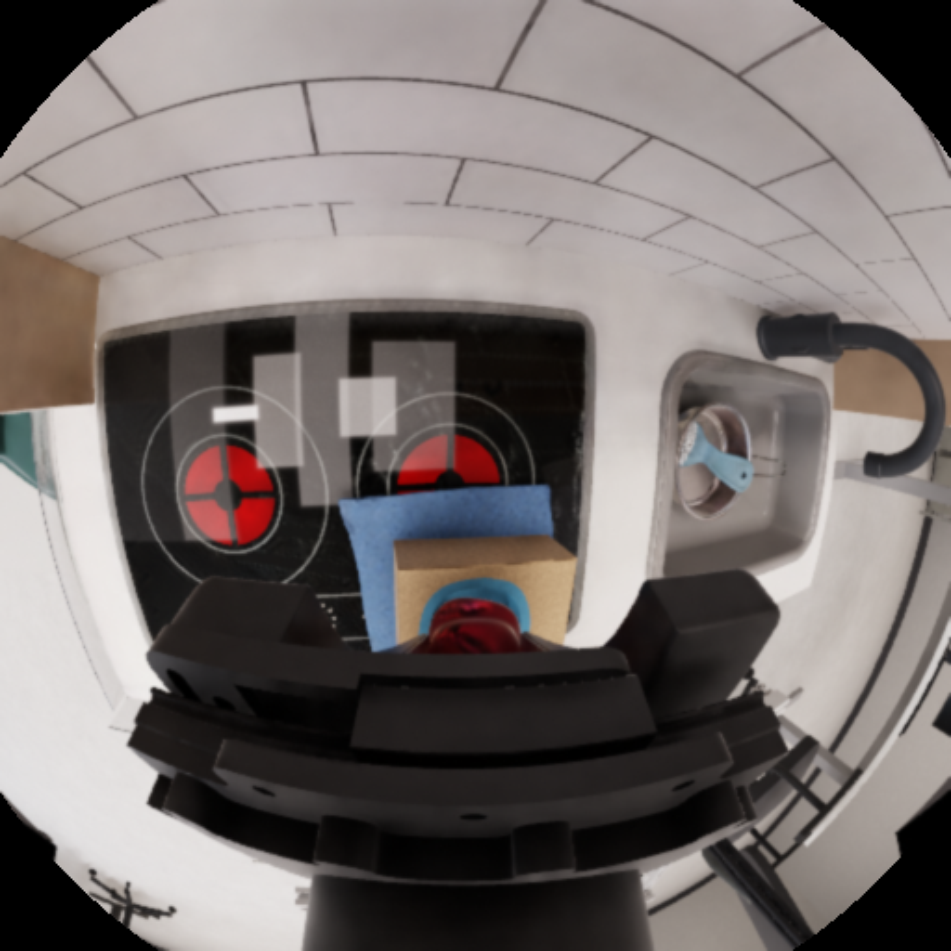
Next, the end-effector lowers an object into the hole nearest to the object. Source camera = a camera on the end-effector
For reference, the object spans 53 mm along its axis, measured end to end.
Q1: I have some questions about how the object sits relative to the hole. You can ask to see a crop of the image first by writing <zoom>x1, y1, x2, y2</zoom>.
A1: <zoom>400, 480, 620, 700</zoom>
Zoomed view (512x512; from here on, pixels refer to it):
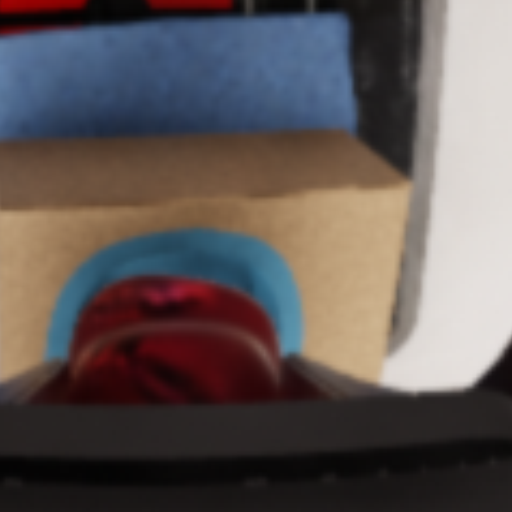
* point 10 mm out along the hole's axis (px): [189, 373]
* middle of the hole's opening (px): [176, 345]
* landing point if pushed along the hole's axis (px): [164, 334]
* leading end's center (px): [171, 349]
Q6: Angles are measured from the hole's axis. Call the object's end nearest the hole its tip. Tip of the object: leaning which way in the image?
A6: Right
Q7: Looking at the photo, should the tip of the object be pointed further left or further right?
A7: It should be pointed further left.
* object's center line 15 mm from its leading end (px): [172, 401]
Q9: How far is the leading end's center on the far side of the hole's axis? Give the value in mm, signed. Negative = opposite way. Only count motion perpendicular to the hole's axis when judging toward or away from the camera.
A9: -3.7
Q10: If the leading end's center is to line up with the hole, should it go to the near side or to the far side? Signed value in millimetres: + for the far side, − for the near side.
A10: 3.7
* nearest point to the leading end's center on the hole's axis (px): [183, 361]
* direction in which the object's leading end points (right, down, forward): [-0.01, -0.29, 0.96]
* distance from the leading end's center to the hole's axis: 3.9 mm
